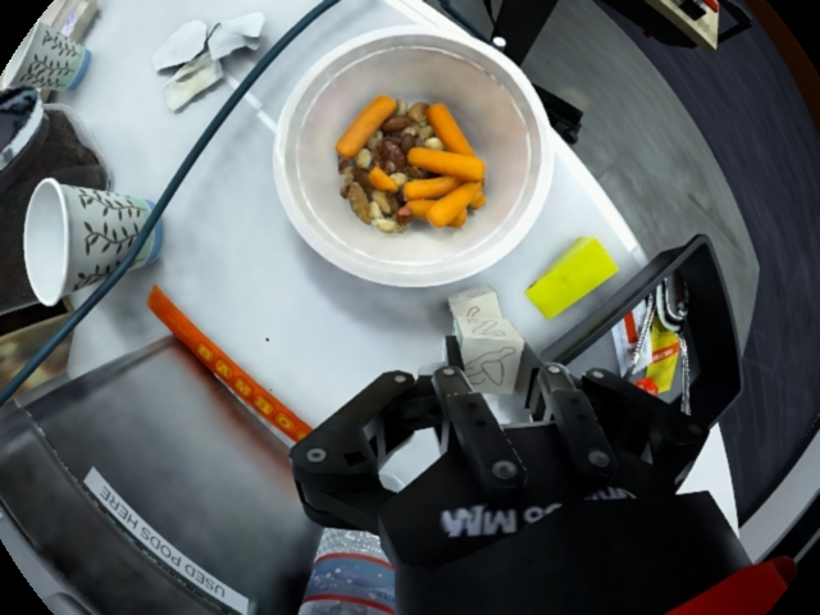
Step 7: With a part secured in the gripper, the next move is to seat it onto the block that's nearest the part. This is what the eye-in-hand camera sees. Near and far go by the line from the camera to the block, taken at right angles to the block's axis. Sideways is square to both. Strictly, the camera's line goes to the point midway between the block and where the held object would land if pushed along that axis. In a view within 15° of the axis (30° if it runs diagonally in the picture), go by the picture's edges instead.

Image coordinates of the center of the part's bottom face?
(478, 342)

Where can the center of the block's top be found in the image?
(479, 320)

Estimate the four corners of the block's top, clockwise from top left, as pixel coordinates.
(449, 305), (496, 290), (508, 334), (462, 349)

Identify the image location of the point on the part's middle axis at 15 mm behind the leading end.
(483, 354)

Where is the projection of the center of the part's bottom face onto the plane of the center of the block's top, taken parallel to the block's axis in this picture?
(472, 330)

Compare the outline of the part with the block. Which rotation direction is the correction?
Counterclockwise

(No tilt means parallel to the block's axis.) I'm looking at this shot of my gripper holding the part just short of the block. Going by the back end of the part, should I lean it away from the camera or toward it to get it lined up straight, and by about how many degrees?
Toward the camera, 5°

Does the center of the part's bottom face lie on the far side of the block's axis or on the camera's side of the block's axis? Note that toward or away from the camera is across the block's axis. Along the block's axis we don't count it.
Far side

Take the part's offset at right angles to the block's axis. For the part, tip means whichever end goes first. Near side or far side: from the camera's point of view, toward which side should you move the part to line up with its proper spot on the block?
Near side
